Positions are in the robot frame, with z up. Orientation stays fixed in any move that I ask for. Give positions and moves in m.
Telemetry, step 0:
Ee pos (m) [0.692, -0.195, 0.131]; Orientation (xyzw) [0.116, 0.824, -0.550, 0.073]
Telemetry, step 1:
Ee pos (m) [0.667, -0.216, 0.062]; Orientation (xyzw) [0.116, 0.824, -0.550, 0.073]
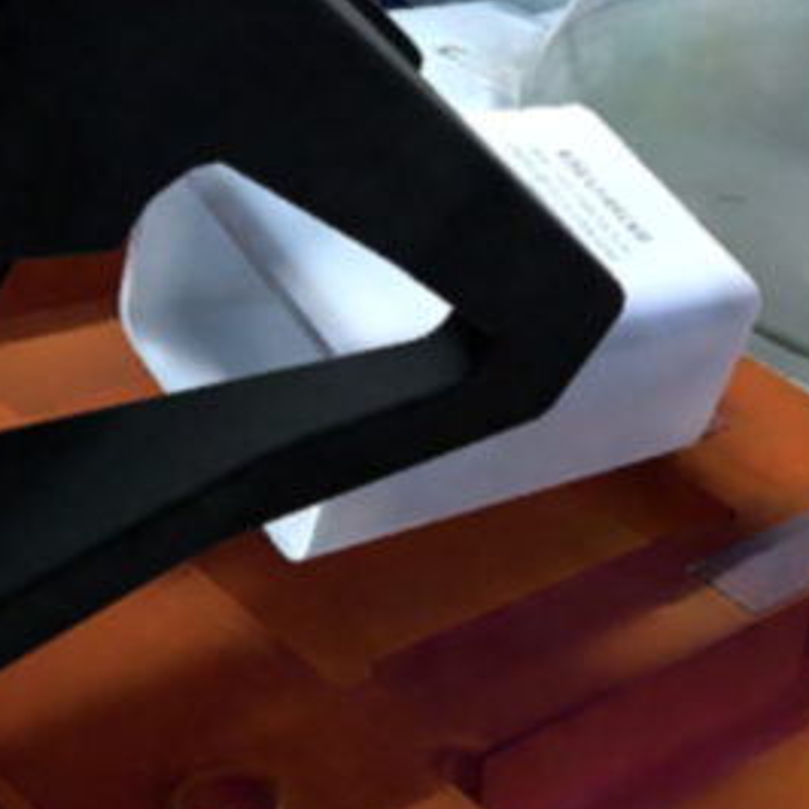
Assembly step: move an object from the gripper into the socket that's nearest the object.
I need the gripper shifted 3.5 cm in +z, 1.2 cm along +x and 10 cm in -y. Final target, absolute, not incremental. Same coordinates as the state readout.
[0.679, -0.316, 0.097]
